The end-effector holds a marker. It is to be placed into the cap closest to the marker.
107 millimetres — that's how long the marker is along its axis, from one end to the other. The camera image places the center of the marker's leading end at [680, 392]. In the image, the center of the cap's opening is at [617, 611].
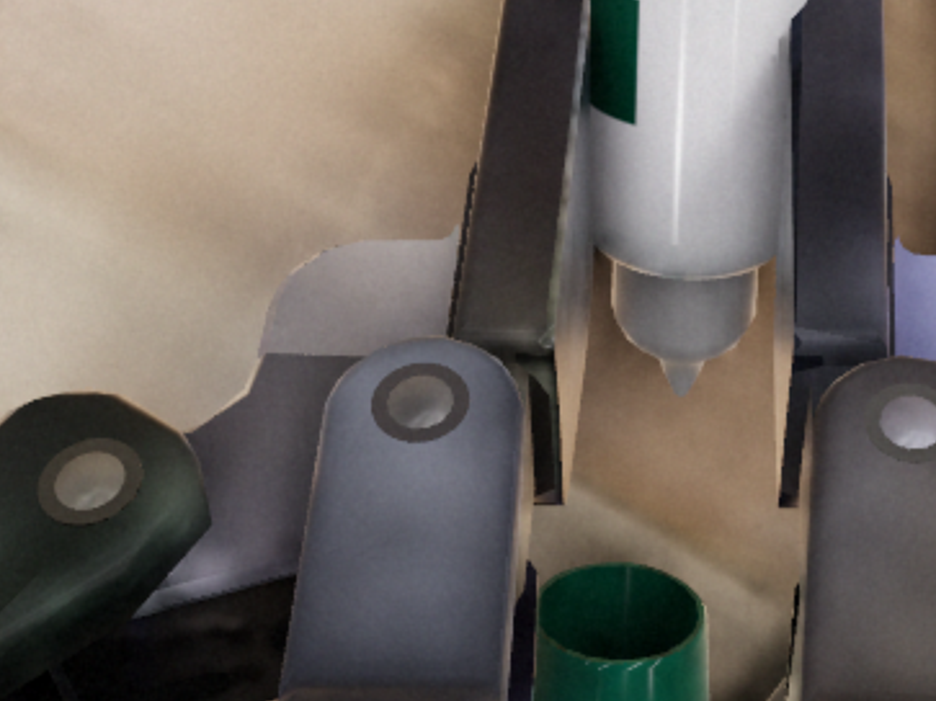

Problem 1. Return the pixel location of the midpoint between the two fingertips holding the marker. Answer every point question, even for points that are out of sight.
[695, 57]
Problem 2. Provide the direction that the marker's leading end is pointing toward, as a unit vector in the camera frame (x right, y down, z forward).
[-0.07, 0.90, 0.42]
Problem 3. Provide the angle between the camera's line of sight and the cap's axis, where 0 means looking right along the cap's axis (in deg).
55
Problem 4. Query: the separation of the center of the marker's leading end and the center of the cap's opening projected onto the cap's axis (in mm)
20.1
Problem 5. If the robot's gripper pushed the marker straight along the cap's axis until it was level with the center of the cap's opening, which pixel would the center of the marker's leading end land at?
[665, 594]
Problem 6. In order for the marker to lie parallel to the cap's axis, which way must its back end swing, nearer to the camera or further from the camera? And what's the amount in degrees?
5° further
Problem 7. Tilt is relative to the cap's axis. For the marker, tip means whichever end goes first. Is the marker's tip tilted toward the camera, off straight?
No.
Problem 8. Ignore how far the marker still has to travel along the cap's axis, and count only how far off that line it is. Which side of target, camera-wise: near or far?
Far.
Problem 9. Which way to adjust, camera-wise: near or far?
Near.
